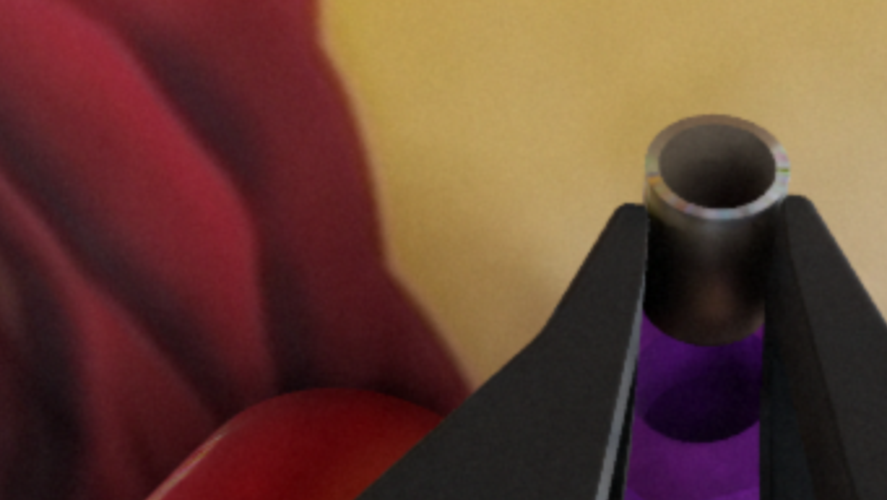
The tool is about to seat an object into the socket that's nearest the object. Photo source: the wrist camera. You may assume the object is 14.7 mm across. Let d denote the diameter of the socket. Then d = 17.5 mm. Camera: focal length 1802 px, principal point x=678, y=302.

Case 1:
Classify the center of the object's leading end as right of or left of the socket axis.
right
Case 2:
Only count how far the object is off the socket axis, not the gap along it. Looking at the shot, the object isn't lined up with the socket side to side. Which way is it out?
Right
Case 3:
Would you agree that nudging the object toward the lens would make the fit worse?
Yes
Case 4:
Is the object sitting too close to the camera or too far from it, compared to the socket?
Too close
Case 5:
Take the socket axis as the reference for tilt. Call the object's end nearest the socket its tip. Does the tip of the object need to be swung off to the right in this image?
Yes.
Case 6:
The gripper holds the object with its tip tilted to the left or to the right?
The tip is tilted to the left.
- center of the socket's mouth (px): x=703, y=380
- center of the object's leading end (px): x=705, y=293
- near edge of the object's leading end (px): x=713, y=346
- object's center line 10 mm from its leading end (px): x=711, y=232
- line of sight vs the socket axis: 37 degrees
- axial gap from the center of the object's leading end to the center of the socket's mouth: 16 mm
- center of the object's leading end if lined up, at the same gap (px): x=689, y=291
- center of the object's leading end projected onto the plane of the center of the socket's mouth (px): x=718, y=382
